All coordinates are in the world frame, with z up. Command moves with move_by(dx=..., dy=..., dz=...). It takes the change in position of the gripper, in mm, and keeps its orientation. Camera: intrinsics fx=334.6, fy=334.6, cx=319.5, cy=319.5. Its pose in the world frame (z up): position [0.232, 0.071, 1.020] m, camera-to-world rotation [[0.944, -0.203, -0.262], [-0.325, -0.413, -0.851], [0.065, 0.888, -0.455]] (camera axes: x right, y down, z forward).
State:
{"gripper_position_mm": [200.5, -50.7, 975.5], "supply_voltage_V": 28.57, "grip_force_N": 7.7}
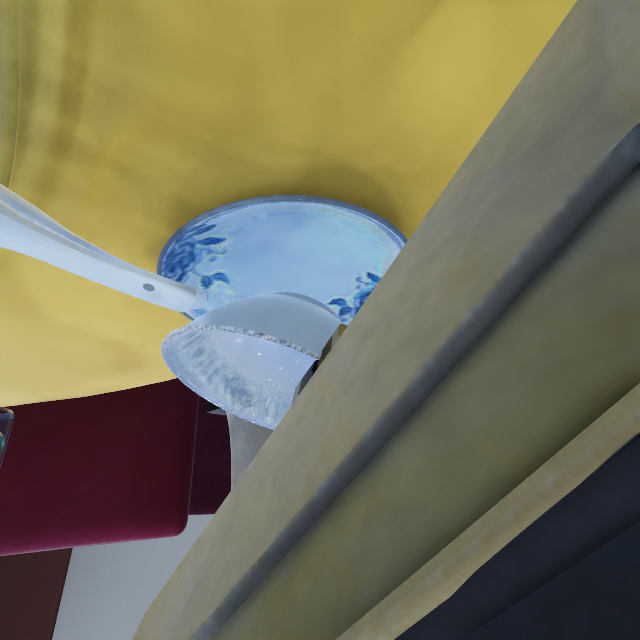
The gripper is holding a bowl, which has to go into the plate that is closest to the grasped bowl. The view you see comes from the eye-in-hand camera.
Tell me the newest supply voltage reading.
28.57 V
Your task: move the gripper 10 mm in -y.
move_by(dx=0.0, dy=-10.0, dz=0.0)
